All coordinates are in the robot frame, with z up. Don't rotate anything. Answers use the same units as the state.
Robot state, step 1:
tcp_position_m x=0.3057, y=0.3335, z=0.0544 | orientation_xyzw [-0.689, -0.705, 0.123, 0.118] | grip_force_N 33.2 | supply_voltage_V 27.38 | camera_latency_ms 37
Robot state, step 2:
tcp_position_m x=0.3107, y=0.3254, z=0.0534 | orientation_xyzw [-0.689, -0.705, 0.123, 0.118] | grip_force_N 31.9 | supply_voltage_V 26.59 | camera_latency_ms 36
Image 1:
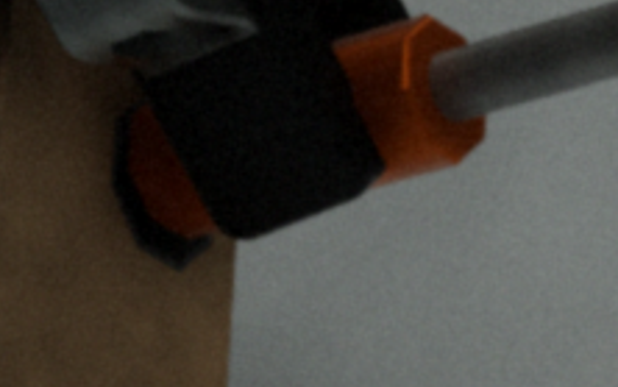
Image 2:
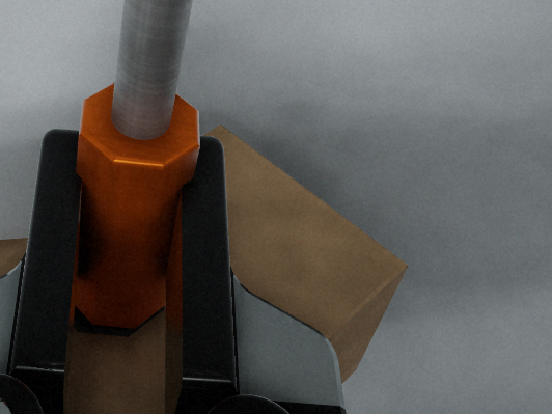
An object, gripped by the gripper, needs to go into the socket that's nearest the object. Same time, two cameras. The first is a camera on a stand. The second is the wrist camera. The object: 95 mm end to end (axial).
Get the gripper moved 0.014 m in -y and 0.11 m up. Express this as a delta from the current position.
x=0.0000, y=-0.0140, z=0.1100
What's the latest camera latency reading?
36 ms
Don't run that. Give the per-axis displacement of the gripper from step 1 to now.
x=0.0050, y=-0.0081, z=-0.0010
